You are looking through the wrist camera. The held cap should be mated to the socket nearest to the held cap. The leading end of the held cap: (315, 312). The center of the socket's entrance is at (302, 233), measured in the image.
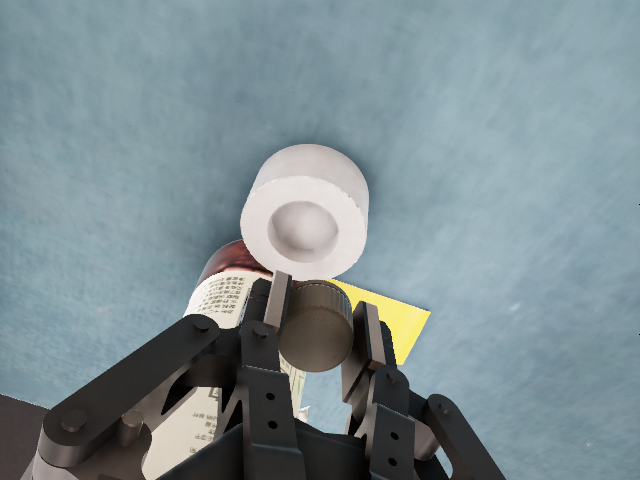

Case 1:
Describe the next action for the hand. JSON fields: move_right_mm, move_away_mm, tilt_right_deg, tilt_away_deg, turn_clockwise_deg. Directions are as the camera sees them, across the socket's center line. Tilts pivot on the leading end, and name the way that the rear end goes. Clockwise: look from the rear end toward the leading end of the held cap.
{"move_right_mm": -11.6, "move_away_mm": -15.4, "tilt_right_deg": -4, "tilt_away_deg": 11, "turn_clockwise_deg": 0}
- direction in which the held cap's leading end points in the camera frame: [0.01, -0.42, 0.91]
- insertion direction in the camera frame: [0.10, -0.57, 0.81]
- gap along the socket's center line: 31.1 mm
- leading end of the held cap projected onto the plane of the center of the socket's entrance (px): (323, 265)
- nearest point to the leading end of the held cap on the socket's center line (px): (292, 278)
